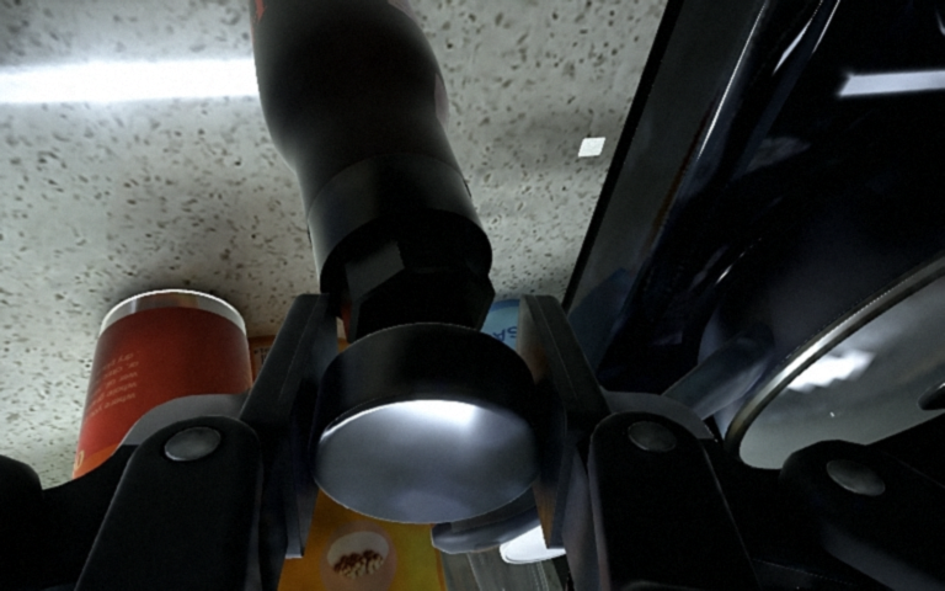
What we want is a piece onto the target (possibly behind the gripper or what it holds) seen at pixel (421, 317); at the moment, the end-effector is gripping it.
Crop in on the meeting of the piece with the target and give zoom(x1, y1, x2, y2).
zoom(220, 120, 580, 480)
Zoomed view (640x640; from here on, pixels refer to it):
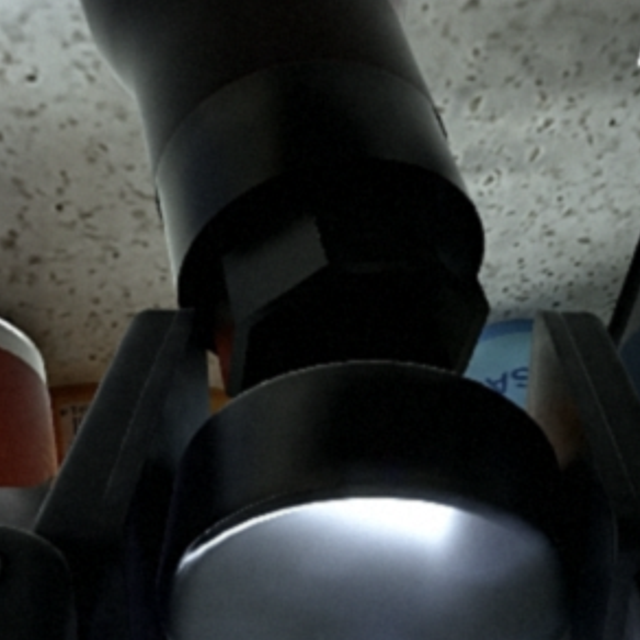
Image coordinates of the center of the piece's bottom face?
(371, 491)
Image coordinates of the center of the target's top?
(358, 351)
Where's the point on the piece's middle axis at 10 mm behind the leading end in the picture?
(371, 592)
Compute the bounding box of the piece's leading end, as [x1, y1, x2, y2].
[177, 354, 559, 597]
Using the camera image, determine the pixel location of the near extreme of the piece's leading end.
(337, 356)
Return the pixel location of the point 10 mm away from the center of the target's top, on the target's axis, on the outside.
(384, 433)
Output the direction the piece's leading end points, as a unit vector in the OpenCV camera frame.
[-0.06, -0.66, 0.75]
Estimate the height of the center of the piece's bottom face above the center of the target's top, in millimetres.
17 mm
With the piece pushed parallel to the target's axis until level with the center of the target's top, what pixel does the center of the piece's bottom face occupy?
(328, 340)
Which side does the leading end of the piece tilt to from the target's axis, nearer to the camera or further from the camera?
further
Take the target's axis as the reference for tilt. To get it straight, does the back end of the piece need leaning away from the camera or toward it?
Away from the camera
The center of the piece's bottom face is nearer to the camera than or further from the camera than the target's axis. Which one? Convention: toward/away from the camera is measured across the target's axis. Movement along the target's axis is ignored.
nearer
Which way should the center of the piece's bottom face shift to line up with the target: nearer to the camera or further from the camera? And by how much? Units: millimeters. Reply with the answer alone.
further, 3 mm
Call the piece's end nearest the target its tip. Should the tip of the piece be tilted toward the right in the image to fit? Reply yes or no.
no
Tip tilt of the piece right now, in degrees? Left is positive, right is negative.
-12°
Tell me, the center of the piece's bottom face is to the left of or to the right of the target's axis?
left
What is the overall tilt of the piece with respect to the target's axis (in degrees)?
16°
